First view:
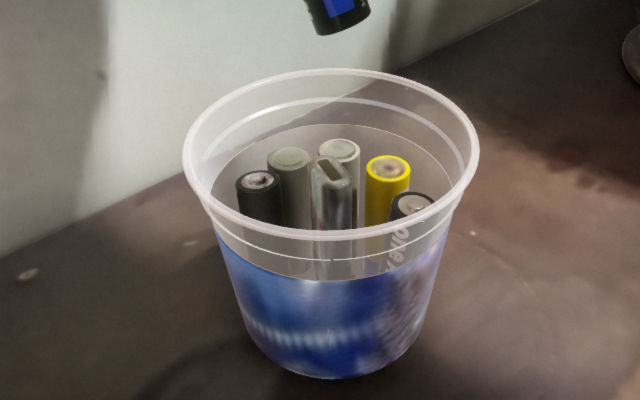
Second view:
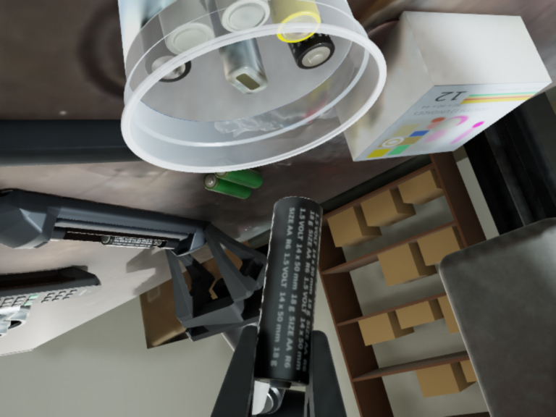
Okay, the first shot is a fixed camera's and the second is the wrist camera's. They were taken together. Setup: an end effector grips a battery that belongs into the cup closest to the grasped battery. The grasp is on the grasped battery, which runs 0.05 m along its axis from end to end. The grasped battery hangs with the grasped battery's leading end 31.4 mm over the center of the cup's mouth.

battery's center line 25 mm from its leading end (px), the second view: (289, 289)
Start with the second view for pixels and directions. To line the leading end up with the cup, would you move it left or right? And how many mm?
4.3 mm left
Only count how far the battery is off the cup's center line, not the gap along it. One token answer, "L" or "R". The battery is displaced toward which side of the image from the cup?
R
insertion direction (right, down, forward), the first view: [0.03, 0.76, 0.65]
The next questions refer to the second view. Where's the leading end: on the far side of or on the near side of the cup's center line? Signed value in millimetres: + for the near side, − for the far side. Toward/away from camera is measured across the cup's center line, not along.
+0.1
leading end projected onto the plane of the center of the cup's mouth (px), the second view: (271, 112)
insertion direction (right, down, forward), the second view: [-0.25, -0.93, 0.28]
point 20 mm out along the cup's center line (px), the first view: (327, 69)
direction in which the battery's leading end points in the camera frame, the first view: [0.38, 0.81, 0.45]
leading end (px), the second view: (298, 206)
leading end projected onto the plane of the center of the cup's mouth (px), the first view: (344, 133)
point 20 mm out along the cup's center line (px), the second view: (274, 175)
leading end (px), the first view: (344, 25)
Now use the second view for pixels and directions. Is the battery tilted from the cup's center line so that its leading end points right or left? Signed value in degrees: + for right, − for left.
+20
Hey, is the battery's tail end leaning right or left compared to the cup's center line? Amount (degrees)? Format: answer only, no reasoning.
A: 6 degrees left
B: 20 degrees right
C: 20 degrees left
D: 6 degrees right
C
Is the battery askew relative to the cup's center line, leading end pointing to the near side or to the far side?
far side
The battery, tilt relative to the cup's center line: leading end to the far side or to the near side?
far side
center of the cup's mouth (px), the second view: (258, 116)
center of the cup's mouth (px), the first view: (329, 135)
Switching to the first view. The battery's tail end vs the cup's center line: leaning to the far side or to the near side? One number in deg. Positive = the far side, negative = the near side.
+10
